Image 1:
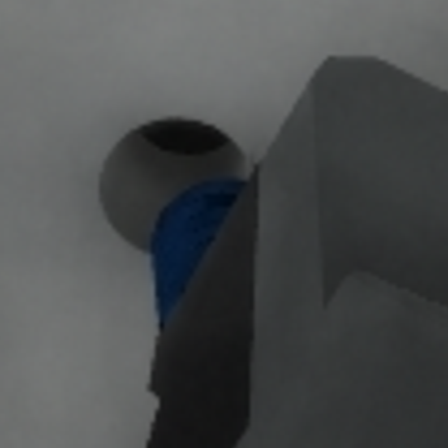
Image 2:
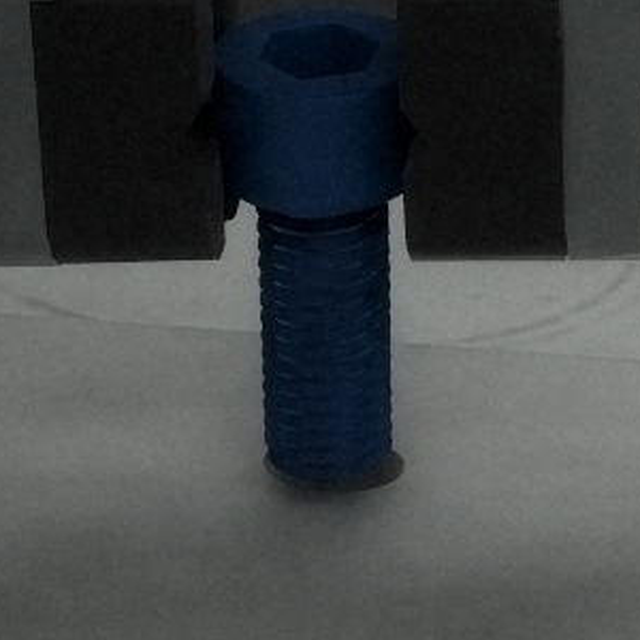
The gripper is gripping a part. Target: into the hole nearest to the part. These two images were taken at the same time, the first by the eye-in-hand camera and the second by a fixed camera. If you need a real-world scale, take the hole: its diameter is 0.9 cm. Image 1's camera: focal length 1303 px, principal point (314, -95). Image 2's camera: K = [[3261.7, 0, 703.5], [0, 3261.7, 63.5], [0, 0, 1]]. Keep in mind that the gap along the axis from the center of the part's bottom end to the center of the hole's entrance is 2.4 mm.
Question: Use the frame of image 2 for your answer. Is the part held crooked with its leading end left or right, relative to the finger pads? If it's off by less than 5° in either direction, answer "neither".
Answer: neither
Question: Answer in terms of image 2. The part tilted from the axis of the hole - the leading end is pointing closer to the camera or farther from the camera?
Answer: farther
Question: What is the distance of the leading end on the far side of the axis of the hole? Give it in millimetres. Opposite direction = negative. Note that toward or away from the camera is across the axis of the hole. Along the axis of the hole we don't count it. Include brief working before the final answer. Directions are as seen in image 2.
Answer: Image 2: leading end at (328, 447), hole at (334, 461)
Image 1: leading end at (221, 234), hole at (176, 190)
Let g be the gap along the axis, d the offset away from image 2's camera, and s the offset to the right in image 2
s ≈ -0.4 mm
In image 2 it looks 0.9 mm out along the axis: 0.92 g + 0.4 d = 0.9
In image 1 it looks 2.9 mm across the axis (right is positive): -0.96 d + 0.26 s = 2.9
Solving: g = 2.3 mm, d = -3.1 mm
Answer: -3.1
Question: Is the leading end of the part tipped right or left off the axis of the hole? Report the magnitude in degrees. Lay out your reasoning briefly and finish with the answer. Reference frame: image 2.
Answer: Leading end at (328, 447)
20 mm back along its center line: (319, 172)
If it were straight, that would be at (344, 152)
The difference has a component of 23.1 px left
At about 16.16 px/mm, that's 23.1 / 16.16 = 1.4 mm
Its back end leans asin(1.4 / 20) = 4° that way, so its leading end points right
Answer: right, 4°
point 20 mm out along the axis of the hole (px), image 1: (148, 399)
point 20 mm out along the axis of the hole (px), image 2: (349, 173)
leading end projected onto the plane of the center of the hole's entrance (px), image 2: (326, 480)
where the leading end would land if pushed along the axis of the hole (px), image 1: (222, 214)
